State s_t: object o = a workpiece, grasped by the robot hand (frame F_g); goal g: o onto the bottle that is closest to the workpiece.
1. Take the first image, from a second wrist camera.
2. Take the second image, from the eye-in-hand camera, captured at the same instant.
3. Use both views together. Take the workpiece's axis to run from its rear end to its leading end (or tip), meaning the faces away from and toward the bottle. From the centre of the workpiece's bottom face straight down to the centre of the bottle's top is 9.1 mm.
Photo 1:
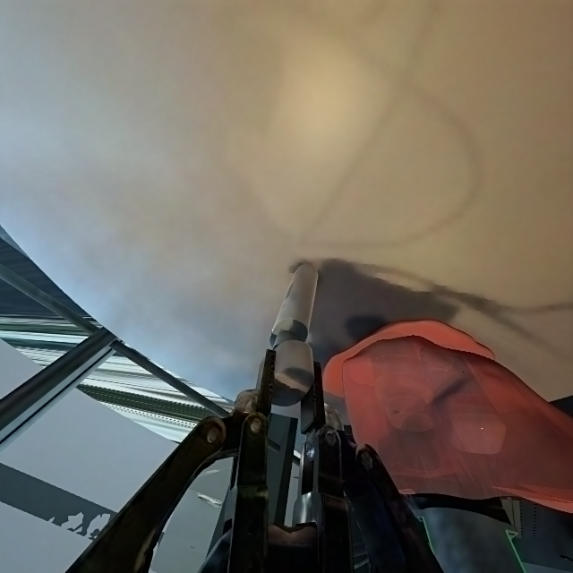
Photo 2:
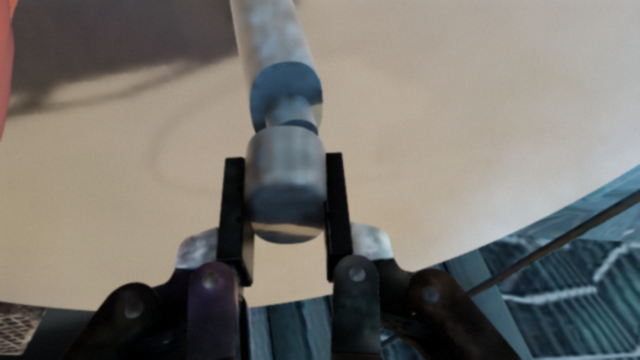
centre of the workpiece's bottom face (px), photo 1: (288, 361)
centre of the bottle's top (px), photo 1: (284, 351)
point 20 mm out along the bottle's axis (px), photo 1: (277, 375)
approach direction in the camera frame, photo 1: [0.22, -0.54, 0.81]
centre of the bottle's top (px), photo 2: (294, 138)
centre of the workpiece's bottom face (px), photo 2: (287, 166)
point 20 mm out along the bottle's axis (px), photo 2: (305, 180)
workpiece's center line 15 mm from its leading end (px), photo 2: (287, 203)
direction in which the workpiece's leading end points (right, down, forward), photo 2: [-0.05, -0.85, 0.53]
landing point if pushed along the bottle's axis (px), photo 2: (282, 148)
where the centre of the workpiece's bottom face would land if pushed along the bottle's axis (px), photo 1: (291, 351)
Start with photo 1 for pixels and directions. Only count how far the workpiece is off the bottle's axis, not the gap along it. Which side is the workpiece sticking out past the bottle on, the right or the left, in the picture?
right
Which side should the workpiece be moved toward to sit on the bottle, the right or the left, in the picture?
left
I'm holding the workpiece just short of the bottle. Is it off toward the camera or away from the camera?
It's off toward the camera.
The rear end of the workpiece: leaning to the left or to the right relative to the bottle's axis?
right
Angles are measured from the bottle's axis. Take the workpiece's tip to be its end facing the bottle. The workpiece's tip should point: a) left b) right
b
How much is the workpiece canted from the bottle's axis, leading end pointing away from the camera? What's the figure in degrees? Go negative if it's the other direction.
+3.3
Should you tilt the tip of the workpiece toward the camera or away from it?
toward
